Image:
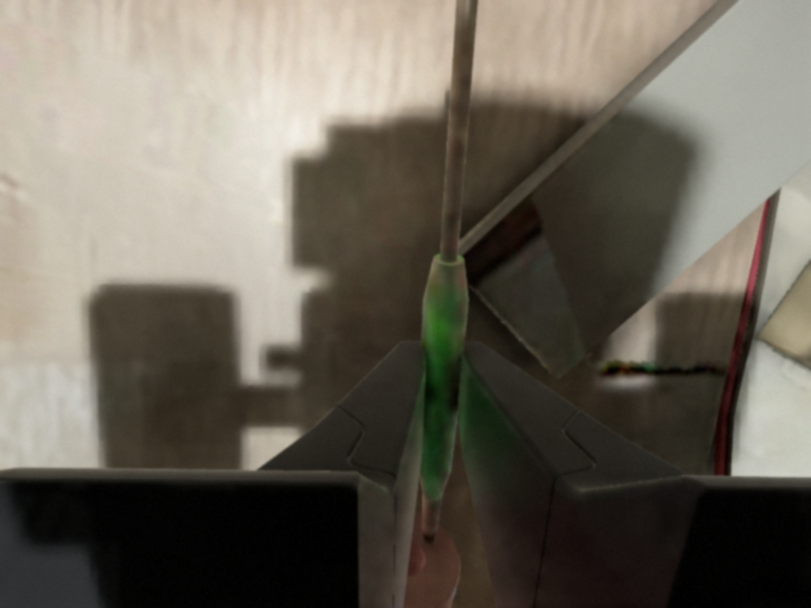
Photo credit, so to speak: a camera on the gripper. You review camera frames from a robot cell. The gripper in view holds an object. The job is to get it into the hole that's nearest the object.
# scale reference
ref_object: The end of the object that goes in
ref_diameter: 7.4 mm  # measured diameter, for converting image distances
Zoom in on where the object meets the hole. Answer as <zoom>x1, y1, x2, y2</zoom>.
<zoom>350, 448, 510, 608</zoom>
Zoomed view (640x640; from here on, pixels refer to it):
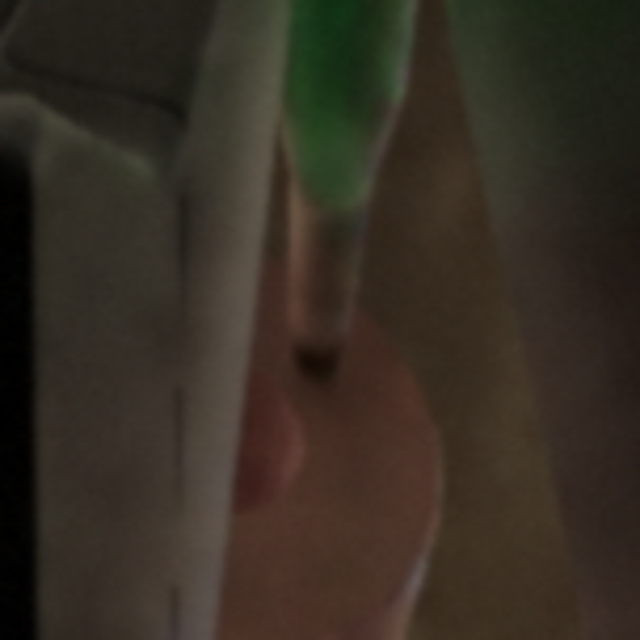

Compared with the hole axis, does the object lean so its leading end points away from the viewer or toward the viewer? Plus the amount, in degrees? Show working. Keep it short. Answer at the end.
If it were straight, the object would be seen about 40° from end-on
It's seen about 38° from end-on
Its rear end leans 40 - 38 = 2° toward the viewer, so its leading end points away from the viewer
Final answer: 2 deg away

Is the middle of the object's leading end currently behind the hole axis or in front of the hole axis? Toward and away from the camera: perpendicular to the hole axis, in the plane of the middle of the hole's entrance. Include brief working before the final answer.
Leading end at [316, 363], hole at [212, 432]
Gap along the axis ≈ 1.2 mm
Pushed straight in, it lands at [313, 377]
Its miss has a component of 80.6 px away from the viewer
Scale that way ≈ 14.85 px/mm
Offset = 80.6 / 14.85 = 5.4 mm
Final answer: Behind

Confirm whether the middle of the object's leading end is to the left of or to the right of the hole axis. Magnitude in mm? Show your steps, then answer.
Leading end at [316, 363], hole at [212, 432]
Gap along the axis ≈ 1.2 mm
Pushed straight in, it lands at [313, 377]
Its miss has a component of 85.3 px to the right
Scale that way ≈ 17.73 px/mm
Offset = 85.3 / 17.73 = 4.8 mm
Final answer: 4.8 mm right

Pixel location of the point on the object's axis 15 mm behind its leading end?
[329, 177]

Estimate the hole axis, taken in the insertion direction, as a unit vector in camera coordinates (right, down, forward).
[-0.15, 0.87, 0.48]

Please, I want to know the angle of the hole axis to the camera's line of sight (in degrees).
38

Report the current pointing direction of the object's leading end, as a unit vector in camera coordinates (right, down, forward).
[-0.03, 0.87, 0.49]

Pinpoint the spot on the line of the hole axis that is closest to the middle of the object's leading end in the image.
[215, 417]

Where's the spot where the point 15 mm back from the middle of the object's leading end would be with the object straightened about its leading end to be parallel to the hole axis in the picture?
[363, 179]
